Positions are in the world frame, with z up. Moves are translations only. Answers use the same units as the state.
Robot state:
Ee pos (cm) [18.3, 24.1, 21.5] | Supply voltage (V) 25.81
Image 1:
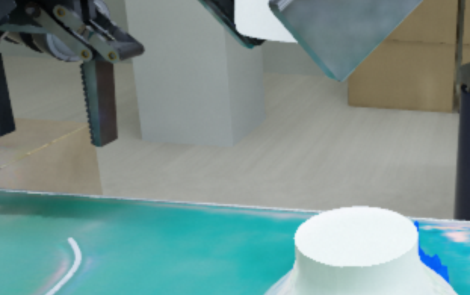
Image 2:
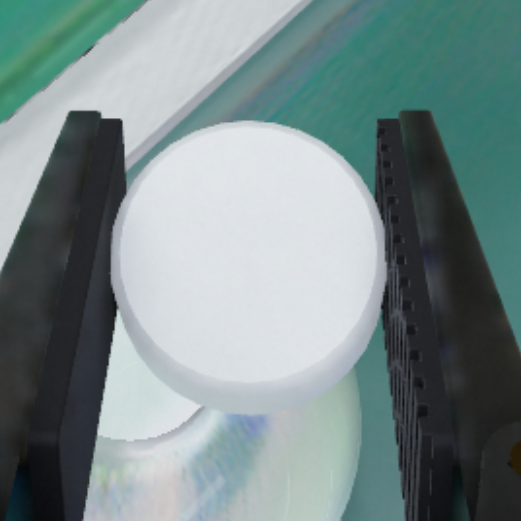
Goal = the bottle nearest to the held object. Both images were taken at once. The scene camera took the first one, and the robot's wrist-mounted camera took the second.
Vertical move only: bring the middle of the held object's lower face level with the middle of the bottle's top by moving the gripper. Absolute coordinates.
[18.3, 24.1, 16.9]
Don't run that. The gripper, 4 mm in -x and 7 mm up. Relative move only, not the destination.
[-0.4, 0.0, 0.7]
